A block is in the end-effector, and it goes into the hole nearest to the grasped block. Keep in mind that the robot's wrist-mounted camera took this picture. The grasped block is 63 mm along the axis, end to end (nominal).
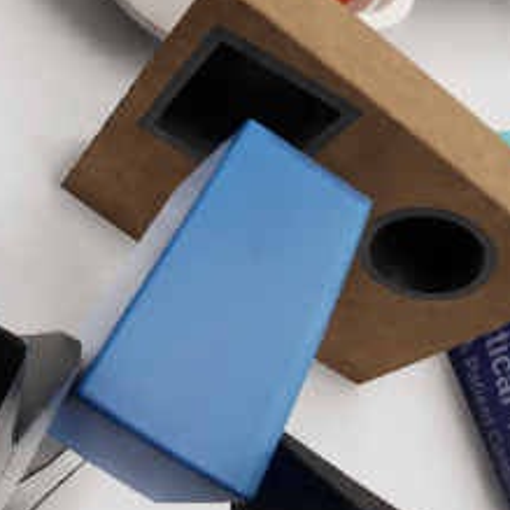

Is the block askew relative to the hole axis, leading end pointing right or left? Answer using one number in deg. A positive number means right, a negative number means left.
4

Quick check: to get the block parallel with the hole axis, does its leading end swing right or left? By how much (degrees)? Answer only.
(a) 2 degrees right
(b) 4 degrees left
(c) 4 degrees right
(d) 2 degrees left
b

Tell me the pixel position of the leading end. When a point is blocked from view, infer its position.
x=268, y=193

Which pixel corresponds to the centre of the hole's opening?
x=241, y=119

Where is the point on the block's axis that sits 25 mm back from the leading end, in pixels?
x=218, y=283

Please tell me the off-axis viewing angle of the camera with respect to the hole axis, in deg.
43

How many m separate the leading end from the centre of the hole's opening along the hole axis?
0.0201 m

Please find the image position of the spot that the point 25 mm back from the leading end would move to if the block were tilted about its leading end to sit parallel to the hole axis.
x=228, y=286

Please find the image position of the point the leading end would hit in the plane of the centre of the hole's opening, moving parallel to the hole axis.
x=293, y=133
